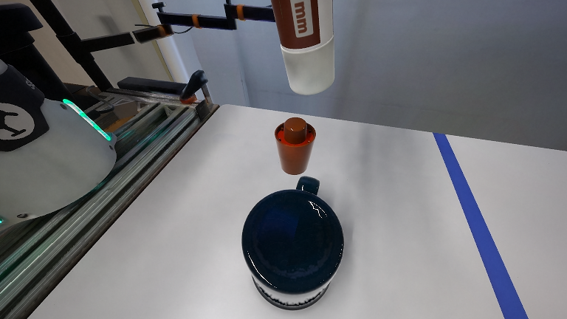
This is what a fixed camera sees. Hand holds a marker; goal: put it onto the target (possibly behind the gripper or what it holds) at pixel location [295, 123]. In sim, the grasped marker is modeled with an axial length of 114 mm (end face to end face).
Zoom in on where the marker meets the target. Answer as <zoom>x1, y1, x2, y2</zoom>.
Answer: <zoom>190, 0, 400, 210</zoom>
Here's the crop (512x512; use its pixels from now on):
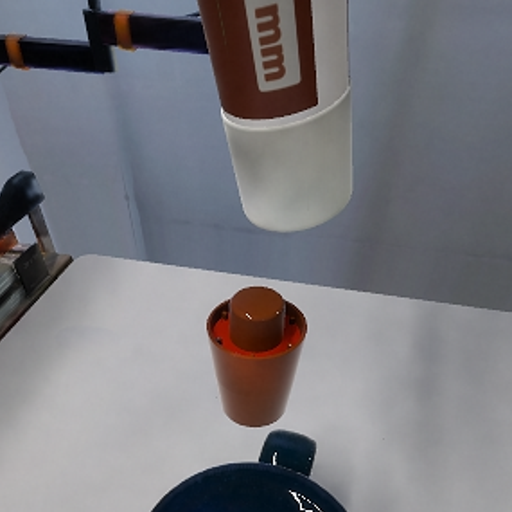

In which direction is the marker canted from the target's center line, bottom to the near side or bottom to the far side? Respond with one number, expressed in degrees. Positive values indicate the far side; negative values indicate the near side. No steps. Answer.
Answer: +9

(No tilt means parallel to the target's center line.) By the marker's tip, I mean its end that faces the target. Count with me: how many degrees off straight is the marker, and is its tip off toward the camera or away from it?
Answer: 9 degrees, away from the camera.

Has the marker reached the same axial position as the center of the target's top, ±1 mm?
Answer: No
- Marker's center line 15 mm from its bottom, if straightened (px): (306, 91)
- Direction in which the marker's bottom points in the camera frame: [0.23, 0.55, 0.80]

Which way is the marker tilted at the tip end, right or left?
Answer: Right
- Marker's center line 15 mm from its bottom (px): (284, 100)
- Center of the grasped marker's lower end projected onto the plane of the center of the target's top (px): (289, 277)

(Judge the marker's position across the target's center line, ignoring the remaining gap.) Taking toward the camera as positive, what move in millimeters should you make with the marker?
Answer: 7 mm

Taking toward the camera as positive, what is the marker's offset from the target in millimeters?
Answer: -7 mm
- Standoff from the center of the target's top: 15 mm
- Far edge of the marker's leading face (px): (295, 167)
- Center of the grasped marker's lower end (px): (296, 197)
